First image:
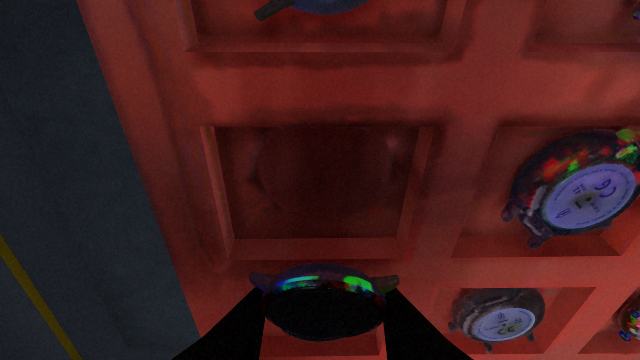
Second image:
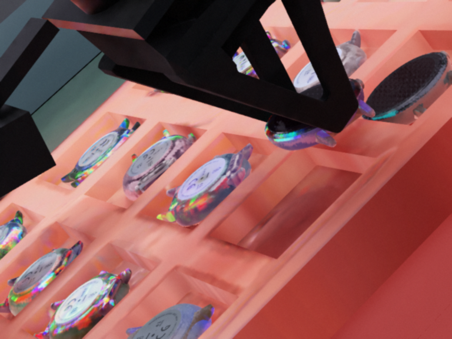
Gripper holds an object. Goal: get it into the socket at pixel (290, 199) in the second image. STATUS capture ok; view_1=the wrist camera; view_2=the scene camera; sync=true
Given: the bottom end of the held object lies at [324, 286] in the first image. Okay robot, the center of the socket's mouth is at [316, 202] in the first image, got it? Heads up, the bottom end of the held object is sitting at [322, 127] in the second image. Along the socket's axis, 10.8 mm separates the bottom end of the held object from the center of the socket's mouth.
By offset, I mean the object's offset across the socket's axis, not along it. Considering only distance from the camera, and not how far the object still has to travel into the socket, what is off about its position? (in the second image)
It is too far from the camera

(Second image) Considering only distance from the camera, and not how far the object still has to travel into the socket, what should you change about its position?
Move it closer to the camera

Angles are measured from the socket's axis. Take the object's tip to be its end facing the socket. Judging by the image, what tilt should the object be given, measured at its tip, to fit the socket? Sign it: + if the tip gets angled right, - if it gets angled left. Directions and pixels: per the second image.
10°

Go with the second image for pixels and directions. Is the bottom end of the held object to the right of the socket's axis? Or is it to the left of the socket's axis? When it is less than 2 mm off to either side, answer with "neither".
Right
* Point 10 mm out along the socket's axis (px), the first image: [316, 222]
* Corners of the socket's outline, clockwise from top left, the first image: [197, 124], [435, 126], [403, 259], [227, 259]
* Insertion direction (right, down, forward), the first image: [-0.01, -0.56, 0.83]
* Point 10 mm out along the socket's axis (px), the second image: [275, 180]
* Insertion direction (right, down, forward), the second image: [0.61, 0.72, 0.33]
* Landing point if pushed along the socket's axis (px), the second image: [338, 147]
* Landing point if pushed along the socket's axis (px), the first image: [323, 263]

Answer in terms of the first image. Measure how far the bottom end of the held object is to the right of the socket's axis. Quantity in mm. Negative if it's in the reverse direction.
2.3
